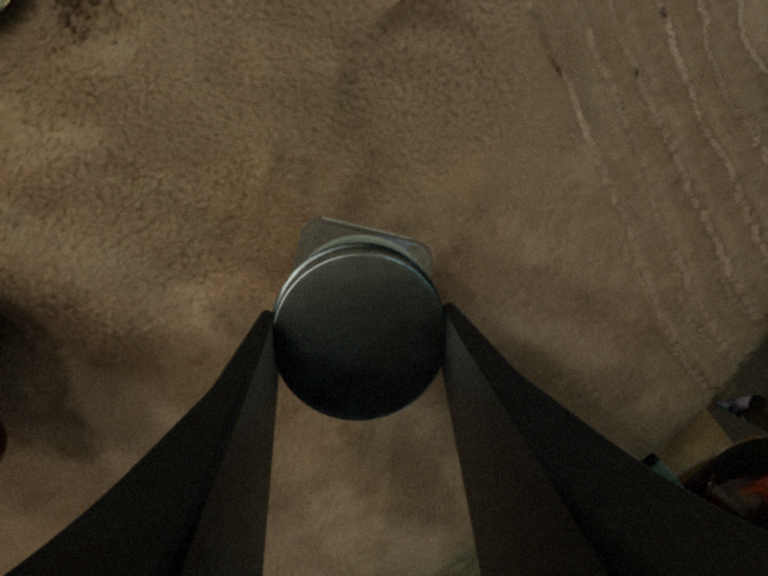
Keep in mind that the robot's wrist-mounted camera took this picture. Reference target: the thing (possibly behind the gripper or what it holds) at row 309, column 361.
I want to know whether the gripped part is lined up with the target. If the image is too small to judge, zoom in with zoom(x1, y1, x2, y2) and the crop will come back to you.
zoom(230, 130, 530, 430)
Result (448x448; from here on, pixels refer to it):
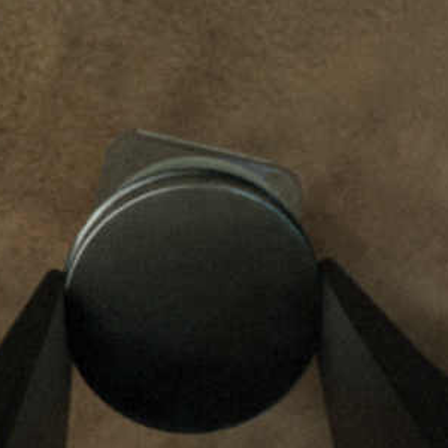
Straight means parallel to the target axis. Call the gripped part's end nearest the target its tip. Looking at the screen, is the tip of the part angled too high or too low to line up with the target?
Too high
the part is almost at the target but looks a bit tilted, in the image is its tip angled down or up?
its tip is angled up.
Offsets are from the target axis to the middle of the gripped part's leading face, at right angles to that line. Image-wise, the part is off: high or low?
Low
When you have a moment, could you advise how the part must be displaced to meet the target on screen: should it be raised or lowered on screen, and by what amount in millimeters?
Raised, 4 mm
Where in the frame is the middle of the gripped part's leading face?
(192, 294)
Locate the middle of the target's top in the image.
(196, 267)
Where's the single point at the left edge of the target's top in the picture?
(84, 269)
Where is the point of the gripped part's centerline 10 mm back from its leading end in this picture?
(194, 312)
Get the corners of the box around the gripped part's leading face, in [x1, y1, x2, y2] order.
[62, 167, 319, 414]
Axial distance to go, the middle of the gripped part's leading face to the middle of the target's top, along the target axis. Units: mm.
Can't tell exactly when looking along the axis: probably 0 to 15 mm. A side view would help.
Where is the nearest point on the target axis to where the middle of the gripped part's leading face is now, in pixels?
(198, 272)
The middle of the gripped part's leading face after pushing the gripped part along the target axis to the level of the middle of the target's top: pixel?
(190, 289)
